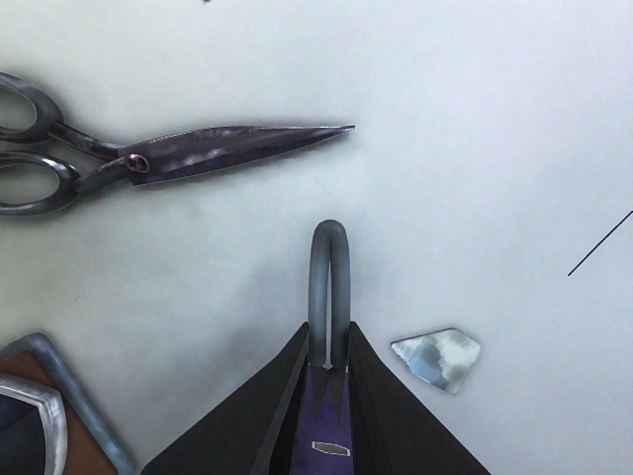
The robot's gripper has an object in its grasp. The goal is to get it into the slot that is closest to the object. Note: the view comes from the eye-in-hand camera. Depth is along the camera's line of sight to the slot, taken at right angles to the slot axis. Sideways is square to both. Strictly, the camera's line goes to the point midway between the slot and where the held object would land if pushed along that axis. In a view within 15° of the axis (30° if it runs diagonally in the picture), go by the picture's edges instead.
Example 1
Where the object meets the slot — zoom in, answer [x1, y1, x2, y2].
[260, 300, 430, 470]
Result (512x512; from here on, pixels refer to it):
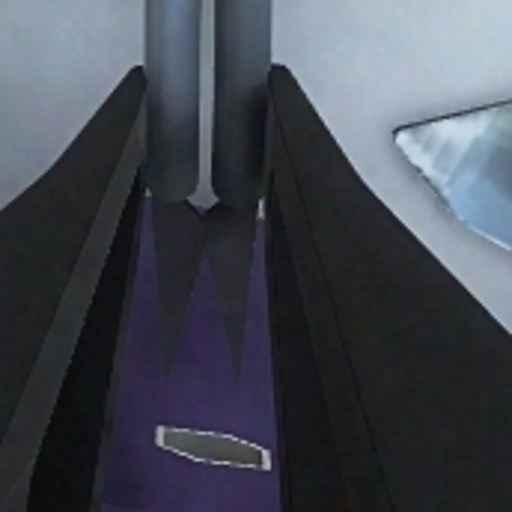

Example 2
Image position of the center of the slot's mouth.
(213, 447)

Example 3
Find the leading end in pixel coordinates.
(202, 384)

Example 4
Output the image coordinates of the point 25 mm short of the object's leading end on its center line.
(203, 267)

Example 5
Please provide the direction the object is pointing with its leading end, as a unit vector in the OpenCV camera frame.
[0.00, 0.98, 0.21]

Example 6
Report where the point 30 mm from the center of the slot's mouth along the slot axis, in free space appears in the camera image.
(264, 308)

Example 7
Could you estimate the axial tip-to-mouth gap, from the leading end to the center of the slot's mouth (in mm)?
4.7

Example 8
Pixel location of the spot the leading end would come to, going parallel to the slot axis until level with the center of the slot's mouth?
(195, 403)

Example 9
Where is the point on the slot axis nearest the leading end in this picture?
(220, 427)

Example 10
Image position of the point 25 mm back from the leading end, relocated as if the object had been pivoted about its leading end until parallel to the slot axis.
(241, 271)

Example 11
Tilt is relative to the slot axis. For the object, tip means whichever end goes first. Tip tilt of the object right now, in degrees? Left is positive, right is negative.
-14°

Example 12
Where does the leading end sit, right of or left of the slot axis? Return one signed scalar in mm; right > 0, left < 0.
-5.3

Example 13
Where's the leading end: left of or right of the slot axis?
Left

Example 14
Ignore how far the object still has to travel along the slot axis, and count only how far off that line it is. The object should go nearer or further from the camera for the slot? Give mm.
Nearer, 4.6 mm.

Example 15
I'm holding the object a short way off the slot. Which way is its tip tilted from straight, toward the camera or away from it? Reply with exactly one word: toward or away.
away

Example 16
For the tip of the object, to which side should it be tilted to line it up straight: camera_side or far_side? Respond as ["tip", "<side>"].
["tip", "camera_side"]
